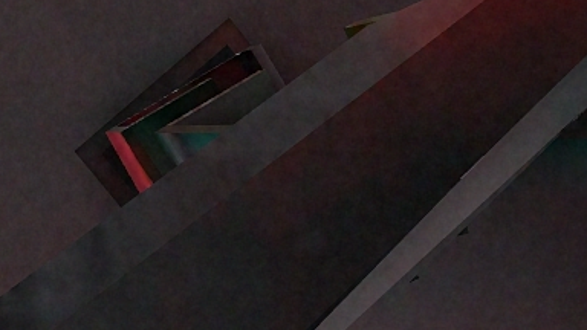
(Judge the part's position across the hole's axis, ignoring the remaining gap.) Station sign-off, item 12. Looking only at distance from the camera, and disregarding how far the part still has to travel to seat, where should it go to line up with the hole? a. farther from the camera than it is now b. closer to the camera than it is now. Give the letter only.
a
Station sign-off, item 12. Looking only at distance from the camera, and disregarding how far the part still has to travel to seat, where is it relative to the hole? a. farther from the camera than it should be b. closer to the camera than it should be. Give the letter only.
b
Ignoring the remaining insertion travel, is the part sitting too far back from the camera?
No.
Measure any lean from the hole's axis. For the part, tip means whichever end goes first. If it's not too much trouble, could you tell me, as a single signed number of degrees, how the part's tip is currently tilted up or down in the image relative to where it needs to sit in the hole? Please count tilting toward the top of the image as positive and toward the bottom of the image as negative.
+5°
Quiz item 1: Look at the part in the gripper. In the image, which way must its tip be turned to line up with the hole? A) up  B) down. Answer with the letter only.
B
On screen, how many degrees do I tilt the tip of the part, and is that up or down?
5°, down
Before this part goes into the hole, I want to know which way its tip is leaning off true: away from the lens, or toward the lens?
Away from the lens
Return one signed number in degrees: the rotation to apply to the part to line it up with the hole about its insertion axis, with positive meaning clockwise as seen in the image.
-10
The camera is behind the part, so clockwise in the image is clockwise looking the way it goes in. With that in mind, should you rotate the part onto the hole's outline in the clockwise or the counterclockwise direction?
Rotate it in the counterclockwise direction.
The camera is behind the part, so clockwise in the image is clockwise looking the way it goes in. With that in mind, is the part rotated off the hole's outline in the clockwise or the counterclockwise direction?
It's rotated off in the clockwise direction.
